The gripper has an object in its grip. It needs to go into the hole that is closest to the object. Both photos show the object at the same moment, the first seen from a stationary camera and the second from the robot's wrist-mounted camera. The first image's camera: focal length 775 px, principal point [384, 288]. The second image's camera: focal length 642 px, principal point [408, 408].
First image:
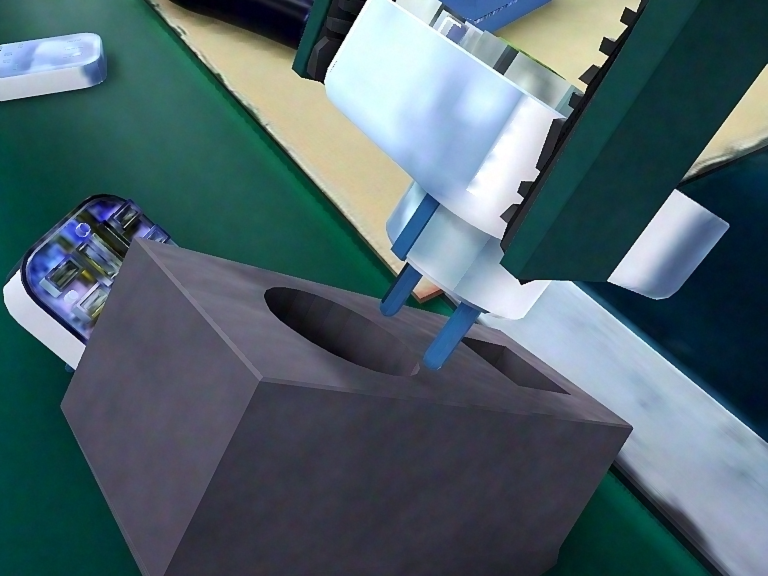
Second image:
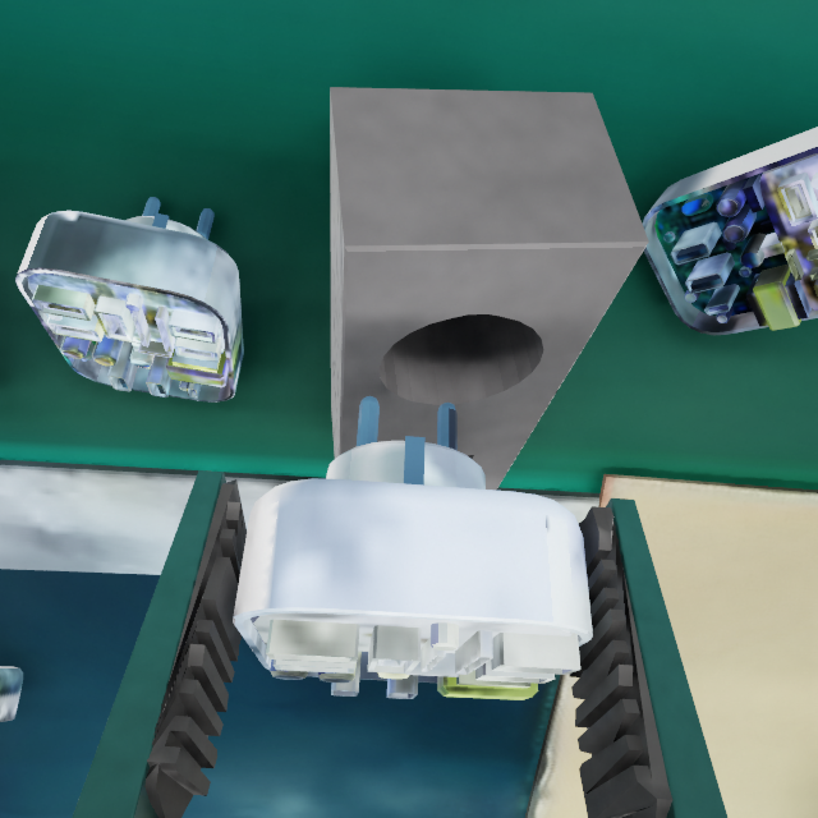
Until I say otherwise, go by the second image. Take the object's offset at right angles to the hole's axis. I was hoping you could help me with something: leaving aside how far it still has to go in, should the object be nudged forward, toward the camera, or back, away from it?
forward

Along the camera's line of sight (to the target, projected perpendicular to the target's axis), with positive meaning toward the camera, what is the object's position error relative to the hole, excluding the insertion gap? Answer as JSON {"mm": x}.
{"mm": -3.3}

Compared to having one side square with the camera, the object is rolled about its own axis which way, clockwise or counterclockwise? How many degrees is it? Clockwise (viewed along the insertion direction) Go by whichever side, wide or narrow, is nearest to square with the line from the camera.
5 deg clockwise

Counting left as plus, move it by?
-13.9 mm

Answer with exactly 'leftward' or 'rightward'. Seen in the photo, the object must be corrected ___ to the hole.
rightward

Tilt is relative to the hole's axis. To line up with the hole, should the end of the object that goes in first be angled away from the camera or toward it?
toward

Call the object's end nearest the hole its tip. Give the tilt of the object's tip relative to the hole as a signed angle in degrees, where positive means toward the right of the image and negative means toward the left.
+8°

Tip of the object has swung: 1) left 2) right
2
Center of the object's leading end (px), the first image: [405, 339]
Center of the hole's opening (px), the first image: [343, 329]
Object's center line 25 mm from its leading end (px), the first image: [468, 249]
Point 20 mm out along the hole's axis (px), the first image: [382, 253]
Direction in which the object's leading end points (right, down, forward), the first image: [-0.53, 0.79, 0.31]
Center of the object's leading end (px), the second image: [409, 401]
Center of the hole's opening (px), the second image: [461, 364]
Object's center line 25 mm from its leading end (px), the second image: [405, 497]
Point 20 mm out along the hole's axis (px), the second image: [474, 439]
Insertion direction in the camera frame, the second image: [-0.11, -0.88, 0.46]
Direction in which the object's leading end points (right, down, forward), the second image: [0.03, -0.87, 0.49]
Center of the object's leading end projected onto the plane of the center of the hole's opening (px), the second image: [406, 380]
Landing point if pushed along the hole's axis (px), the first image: [393, 361]

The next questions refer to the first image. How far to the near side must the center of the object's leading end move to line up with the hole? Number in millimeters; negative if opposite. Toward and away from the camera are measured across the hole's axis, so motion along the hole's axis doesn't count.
-4.1
